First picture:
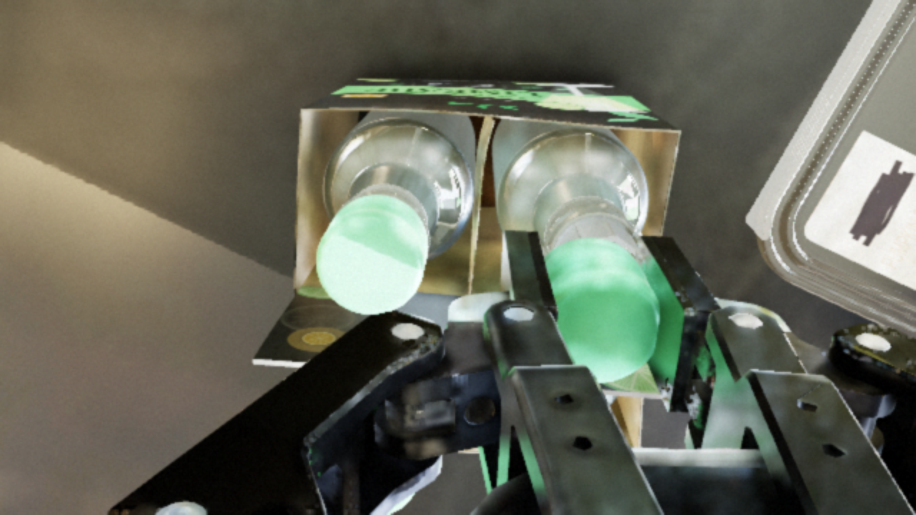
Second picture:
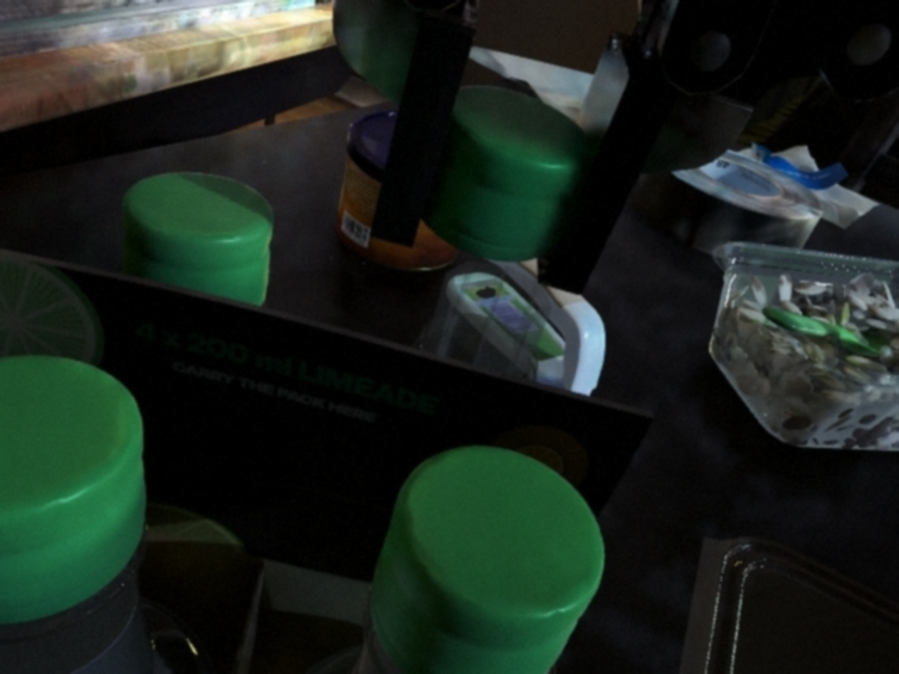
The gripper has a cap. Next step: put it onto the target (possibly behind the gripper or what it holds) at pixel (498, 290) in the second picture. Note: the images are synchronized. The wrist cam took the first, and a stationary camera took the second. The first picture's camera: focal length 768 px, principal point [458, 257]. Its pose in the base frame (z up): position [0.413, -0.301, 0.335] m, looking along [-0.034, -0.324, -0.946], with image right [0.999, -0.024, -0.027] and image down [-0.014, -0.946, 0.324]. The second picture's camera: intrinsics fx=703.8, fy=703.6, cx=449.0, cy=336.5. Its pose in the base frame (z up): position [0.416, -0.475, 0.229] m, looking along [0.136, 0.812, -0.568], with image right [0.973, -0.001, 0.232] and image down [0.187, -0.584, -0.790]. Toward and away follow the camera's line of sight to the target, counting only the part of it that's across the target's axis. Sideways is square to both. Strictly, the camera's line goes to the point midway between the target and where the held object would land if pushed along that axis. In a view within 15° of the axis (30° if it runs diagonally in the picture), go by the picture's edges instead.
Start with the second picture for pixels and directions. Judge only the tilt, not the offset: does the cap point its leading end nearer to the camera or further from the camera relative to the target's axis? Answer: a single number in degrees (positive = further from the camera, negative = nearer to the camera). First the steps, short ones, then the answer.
If it were straight, the cap would be seen about 65° from end-on
It's seen about 60° from end-on
Its rear end leans 65 - 60 = 5° nearer to the camera, so its leading end points further from the camera
Final answer: 5
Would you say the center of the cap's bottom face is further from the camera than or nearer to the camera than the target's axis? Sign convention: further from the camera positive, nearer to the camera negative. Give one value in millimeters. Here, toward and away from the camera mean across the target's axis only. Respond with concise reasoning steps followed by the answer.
The second picture: leading end at [484, 218], target at [498, 290]
The first picture: leading end at [585, 290], target at [604, 276]
Let g be the gap along the axis, d the offset away from the second picture's camera, and s the offset to the right in the second picture
s ≈ -6.3 mm
In the second picture it looks 11.1 mm out along the axis: 0.87 g + 0.5 d + 0.01 s = 11.1
In the first picture it looks 1.2 mm out along the axis: 0.38 g - 0.76 d + 0.53 s = 1.2
Solving: g = 12.6 mm, d = 0.3 mm
Final answer: 0.3
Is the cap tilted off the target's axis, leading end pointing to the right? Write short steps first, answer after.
Leading end at [484, 218]
10 mm back along its center line: [502, 168]
If it were straight, that would be at [499, 164]
The difference has a component of 3.7 px to the right
At about 6.03 px/mm, that's 3.7 / 6.03 = 0.6 mm
Its rear end leans asin(0.6 / 10) = 3° that way, so its leading end points to the left
Final answer: no
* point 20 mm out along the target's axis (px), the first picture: [618, 309]
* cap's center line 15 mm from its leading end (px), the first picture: [597, 323]
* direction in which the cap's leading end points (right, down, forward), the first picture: [-0.02, -0.42, 0.91]
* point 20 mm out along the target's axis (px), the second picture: [530, 191]
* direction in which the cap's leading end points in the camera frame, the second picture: [-0.27, 0.72, 0.64]
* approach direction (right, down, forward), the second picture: [-0.23, 0.79, 0.57]
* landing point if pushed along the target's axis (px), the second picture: [466, 279]
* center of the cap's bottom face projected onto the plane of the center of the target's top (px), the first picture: [578, 270]
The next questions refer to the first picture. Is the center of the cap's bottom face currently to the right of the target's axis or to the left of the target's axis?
left
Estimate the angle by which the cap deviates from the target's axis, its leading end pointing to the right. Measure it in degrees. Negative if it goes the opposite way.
0
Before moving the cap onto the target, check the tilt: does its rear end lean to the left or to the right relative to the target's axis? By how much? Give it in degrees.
0°
